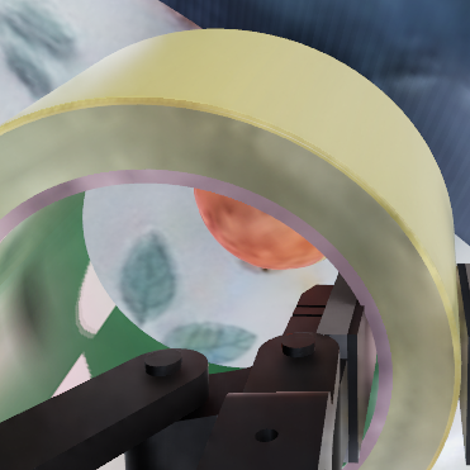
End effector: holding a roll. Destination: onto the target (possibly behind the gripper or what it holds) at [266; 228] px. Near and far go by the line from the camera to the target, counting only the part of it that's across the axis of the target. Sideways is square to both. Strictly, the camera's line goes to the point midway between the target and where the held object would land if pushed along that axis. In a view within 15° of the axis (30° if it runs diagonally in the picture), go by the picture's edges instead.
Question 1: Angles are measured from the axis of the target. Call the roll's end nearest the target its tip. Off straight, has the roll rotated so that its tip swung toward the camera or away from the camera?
Away from the camera
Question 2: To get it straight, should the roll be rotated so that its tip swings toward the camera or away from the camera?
Toward the camera
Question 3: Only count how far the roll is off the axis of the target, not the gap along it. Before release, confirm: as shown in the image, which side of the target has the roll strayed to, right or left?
Left
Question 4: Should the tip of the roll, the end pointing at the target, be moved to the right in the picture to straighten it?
No
